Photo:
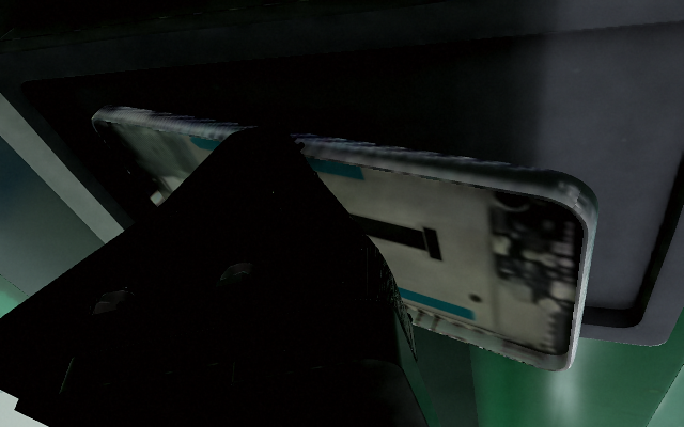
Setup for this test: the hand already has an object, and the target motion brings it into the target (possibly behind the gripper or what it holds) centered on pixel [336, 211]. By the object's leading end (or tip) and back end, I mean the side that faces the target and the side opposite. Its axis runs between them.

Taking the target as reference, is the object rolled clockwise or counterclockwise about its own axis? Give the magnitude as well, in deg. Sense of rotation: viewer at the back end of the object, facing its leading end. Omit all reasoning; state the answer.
counterclockwise, 1°

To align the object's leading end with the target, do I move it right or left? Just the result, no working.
right

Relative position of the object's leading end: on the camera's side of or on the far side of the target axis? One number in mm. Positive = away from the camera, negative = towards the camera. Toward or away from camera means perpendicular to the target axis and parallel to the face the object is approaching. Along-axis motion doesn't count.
-22

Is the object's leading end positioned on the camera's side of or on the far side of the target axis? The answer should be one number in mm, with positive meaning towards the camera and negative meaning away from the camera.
+22

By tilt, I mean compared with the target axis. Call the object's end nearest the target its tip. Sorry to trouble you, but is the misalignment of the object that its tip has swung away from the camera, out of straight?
No

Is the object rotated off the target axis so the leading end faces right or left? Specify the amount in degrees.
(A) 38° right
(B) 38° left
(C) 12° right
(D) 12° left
C

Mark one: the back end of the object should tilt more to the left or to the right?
right

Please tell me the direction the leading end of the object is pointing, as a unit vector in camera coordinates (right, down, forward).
[0.48, -0.72, 0.50]

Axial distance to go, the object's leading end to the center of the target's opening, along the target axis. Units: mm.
22 mm

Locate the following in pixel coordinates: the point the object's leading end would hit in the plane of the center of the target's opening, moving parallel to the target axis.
(331,169)
